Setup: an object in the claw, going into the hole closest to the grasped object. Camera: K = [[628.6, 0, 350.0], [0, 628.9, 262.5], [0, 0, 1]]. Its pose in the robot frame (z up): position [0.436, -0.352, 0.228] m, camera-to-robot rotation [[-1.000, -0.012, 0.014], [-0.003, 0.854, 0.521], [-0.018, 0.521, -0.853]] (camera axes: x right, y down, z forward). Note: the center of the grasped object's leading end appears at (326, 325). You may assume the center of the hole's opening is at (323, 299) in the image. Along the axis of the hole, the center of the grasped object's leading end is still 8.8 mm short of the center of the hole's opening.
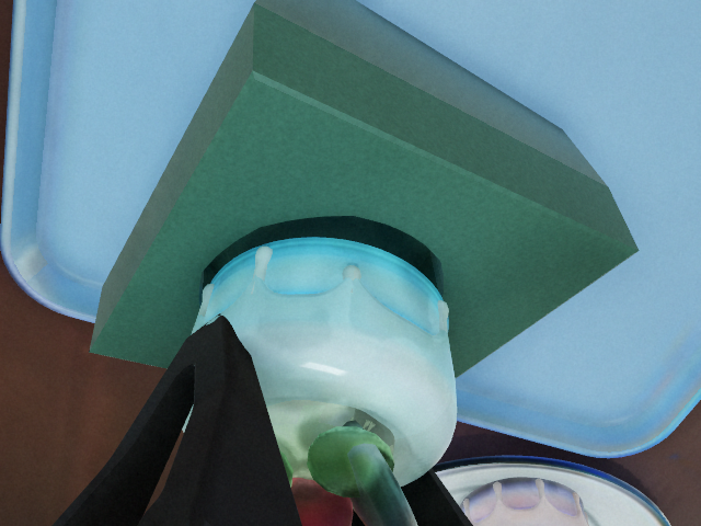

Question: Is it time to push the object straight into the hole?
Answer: Not yet. Swing the object's rear end 8° right and 6° to the far side, pivoting on its leading end. Then guide it straight in.
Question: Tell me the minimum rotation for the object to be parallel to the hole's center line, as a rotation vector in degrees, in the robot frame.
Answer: [-6, -8, 2]
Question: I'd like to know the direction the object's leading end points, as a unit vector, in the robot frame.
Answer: [-0.05, -0.24, -0.97]
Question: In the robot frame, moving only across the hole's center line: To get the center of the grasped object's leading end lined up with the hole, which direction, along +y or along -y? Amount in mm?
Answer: 0.4 mm +y
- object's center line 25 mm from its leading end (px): (316, 404)
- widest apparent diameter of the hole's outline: 246 px
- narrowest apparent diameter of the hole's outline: 144 px
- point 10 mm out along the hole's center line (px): (325, 329)
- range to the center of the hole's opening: 17.8 cm
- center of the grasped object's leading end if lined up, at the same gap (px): (325, 326)
